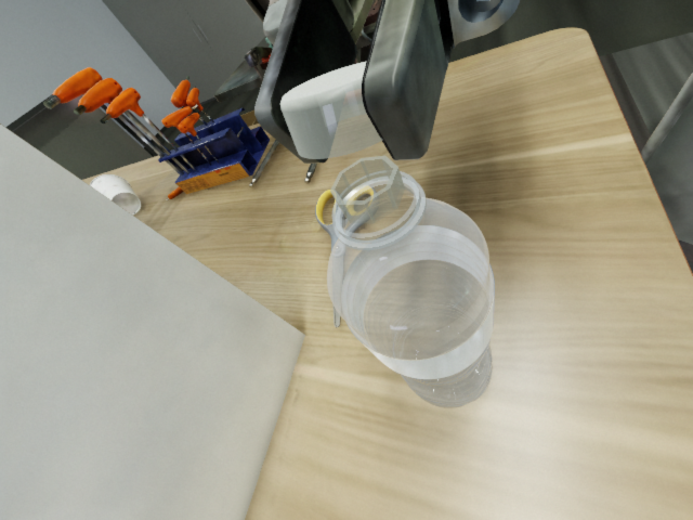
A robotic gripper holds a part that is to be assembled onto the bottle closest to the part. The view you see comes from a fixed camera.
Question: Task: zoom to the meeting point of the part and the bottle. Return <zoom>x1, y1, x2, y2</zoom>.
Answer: <zoom>250, 20, 490, 260</zoom>
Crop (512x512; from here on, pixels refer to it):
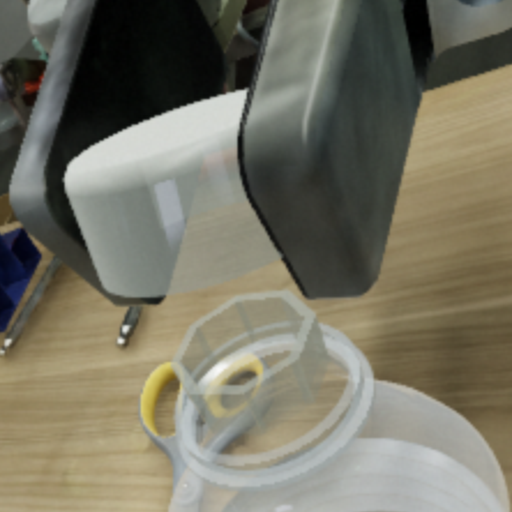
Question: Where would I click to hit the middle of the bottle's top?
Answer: [240, 340]
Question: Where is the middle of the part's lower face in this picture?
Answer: [208, 243]
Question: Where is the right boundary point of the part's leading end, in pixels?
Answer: [320, 205]
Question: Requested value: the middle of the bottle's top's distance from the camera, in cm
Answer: 8.0 cm
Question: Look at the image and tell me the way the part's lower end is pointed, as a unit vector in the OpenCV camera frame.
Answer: [0.27, 0.72, 0.64]
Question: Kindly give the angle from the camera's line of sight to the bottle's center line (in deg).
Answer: 55
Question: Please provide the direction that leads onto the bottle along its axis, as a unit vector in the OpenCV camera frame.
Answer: [0.39, 0.55, 0.74]
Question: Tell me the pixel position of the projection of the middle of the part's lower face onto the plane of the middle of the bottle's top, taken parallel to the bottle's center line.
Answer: [252, 343]
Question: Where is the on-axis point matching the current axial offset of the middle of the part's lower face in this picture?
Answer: [195, 241]
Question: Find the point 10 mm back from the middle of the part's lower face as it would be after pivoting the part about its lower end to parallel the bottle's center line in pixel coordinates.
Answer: [169, 152]
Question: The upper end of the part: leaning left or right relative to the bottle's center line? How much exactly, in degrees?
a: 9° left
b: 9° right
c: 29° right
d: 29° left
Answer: b
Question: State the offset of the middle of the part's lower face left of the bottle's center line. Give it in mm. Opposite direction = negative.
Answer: -1.2
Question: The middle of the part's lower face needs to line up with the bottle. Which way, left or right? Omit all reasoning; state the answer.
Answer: left
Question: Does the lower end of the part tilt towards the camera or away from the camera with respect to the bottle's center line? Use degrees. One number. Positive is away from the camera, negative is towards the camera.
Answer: -10
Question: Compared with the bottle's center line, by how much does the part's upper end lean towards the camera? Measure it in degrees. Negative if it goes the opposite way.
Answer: -10
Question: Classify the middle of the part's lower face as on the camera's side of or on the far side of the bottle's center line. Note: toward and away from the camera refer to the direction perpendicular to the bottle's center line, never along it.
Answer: camera's side
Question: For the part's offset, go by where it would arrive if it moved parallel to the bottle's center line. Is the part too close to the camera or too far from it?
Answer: Too close
